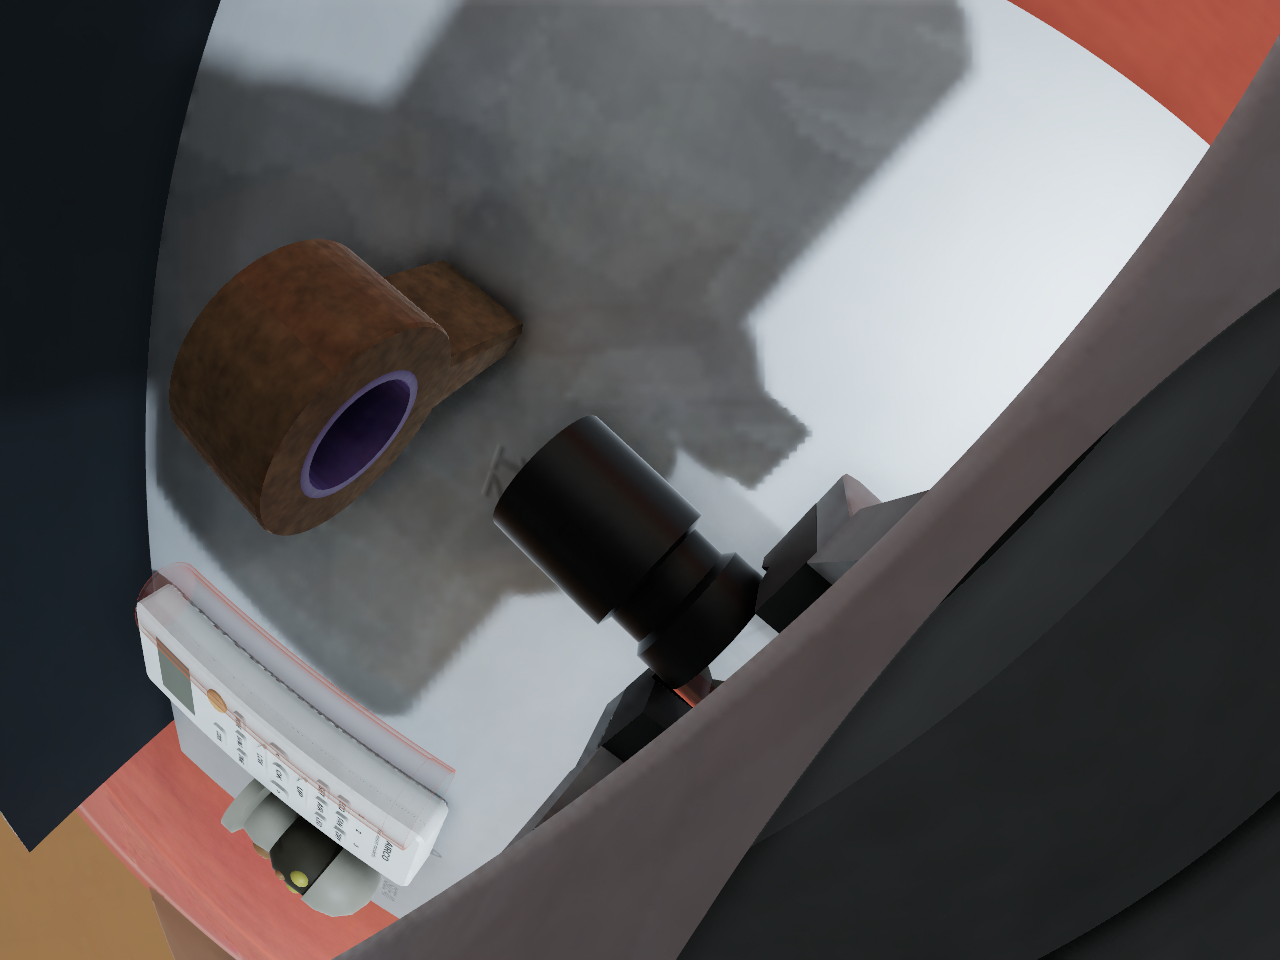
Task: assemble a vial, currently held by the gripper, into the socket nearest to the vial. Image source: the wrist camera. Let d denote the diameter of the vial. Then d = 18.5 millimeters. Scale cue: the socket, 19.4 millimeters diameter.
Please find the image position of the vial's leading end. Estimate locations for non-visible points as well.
[546, 470]
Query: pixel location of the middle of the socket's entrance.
[361, 435]
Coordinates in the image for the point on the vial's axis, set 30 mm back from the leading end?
[721, 636]
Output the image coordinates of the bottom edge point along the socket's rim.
[317, 489]
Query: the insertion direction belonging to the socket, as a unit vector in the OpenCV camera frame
[-0.77, -0.64, 0.01]
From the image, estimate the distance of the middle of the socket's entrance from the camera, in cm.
9.0 cm
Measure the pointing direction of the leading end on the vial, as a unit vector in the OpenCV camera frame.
[-0.73, -0.68, 0.12]
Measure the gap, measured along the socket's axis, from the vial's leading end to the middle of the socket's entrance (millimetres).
24 mm
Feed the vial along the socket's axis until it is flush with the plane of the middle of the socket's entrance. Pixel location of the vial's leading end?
[414, 357]
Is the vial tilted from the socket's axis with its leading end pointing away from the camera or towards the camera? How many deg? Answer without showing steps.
away, 6°
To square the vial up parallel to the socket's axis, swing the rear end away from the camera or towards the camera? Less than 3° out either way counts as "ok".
away
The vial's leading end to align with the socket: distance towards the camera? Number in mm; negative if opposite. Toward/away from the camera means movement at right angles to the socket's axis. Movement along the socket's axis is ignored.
-4
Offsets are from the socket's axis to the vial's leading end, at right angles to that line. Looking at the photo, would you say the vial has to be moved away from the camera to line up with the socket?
Yes
